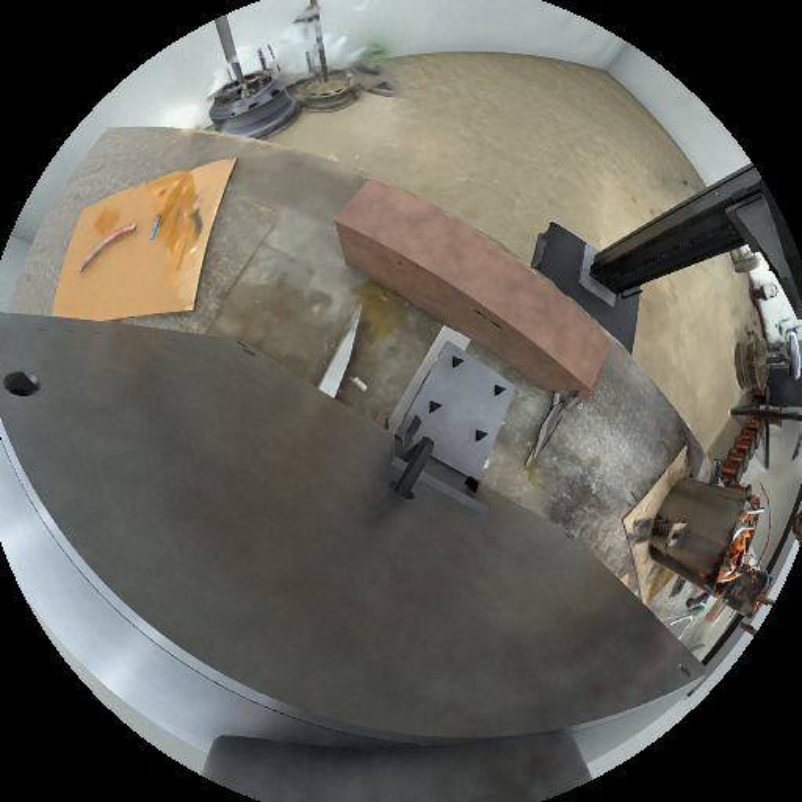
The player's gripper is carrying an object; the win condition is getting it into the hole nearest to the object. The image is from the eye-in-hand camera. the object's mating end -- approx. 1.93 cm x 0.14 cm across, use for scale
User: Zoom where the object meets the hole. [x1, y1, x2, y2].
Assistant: [390, 240, 550, 400]
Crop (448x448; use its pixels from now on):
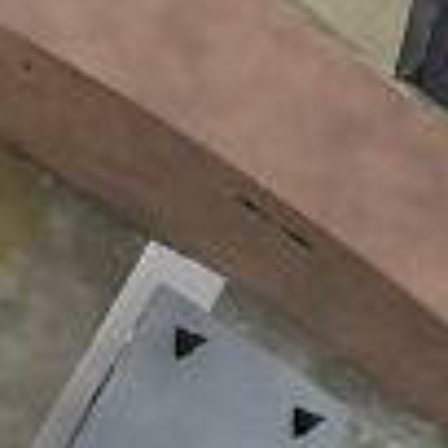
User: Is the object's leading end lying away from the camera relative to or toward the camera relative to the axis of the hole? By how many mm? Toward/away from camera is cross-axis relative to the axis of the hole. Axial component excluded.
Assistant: Can't tell exactly from this view: probably between 2.0 mm toward and 9.0 mm away. A closer look or another angle would help.
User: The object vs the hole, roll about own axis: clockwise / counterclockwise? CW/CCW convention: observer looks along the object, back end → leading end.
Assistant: Counterclockwise
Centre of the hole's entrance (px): (274, 222)
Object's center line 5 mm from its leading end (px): (178, 278)
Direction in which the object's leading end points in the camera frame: [0.52, -0.85, -0.02]
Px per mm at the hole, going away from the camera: 1.8
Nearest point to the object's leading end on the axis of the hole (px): (238, 285)
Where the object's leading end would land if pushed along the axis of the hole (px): (226, 198)
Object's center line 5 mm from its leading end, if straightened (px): (178, 278)
